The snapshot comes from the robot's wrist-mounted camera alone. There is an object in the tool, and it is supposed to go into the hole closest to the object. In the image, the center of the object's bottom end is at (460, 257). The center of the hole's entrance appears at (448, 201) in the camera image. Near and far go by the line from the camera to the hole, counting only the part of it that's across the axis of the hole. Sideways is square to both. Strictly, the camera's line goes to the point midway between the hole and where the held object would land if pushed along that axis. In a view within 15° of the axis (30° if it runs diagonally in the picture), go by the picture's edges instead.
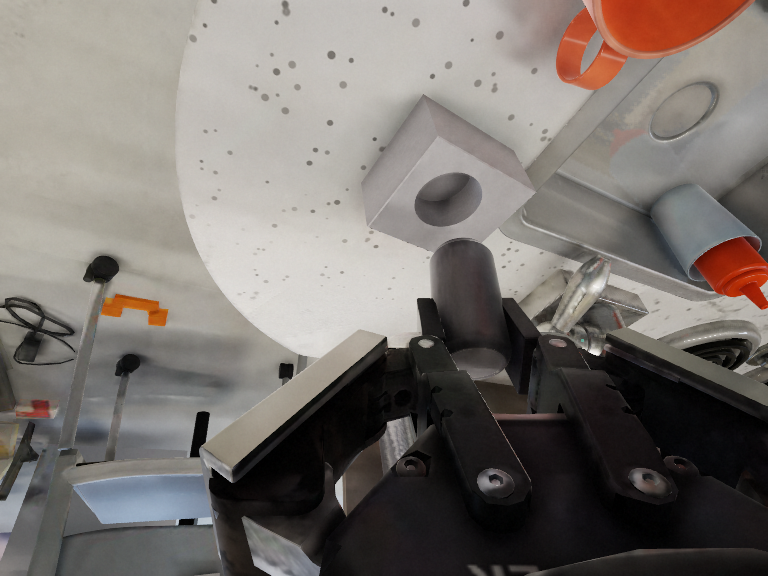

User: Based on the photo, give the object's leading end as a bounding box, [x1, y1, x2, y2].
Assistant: [432, 236, 489, 276]
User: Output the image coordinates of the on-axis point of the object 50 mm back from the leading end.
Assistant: (472, 354)
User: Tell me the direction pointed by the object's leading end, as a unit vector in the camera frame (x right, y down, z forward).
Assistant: [0.03, -0.75, 0.66]
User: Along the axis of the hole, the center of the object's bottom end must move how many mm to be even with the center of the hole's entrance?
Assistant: 20.8 mm
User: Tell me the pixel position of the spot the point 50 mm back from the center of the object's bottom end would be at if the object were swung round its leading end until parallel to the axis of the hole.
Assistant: (491, 357)
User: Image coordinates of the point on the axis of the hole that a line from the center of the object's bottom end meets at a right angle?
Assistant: (459, 234)
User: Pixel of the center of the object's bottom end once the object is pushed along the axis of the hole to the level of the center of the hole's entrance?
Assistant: (450, 225)
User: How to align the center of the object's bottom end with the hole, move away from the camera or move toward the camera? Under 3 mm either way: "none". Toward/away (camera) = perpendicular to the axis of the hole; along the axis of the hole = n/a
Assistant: toward
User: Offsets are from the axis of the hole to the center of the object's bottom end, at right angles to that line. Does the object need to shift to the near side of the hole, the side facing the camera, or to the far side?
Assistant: near
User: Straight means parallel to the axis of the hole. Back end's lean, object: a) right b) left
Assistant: b
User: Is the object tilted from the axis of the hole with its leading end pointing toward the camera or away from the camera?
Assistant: away
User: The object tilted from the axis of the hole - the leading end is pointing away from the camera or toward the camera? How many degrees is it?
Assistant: away, 6°
